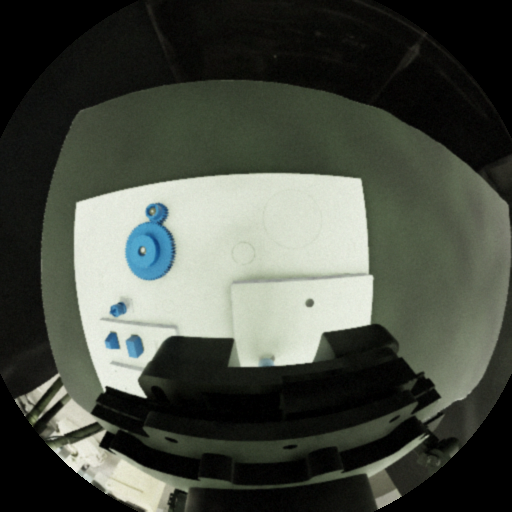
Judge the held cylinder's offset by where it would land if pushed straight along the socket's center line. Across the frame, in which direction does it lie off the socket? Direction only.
left
